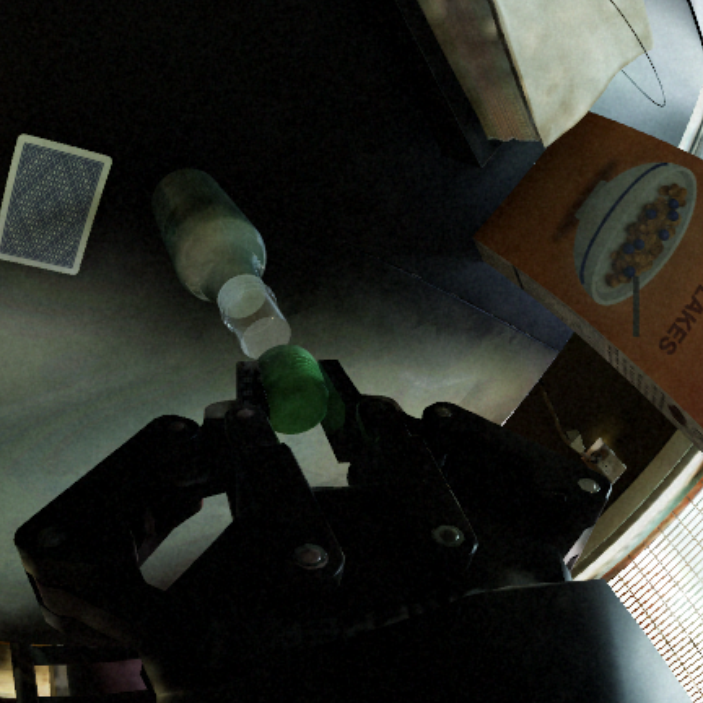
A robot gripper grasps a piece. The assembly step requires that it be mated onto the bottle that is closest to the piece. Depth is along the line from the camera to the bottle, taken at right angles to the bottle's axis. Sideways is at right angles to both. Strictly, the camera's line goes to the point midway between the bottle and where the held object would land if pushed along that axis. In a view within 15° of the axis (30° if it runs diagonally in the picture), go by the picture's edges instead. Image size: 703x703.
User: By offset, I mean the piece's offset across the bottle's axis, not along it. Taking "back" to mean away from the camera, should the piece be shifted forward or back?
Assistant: forward
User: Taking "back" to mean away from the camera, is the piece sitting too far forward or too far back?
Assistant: too far back
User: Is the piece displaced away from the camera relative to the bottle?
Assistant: Yes
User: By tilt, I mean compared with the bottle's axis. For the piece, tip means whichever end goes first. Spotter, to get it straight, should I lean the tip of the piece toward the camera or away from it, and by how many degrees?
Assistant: Toward the camera, 16°
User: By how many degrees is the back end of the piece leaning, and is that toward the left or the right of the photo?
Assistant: 6°, toward the left.
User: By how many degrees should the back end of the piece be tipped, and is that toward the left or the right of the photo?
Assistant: 6°, toward the right.
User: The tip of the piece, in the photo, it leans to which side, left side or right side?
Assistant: right
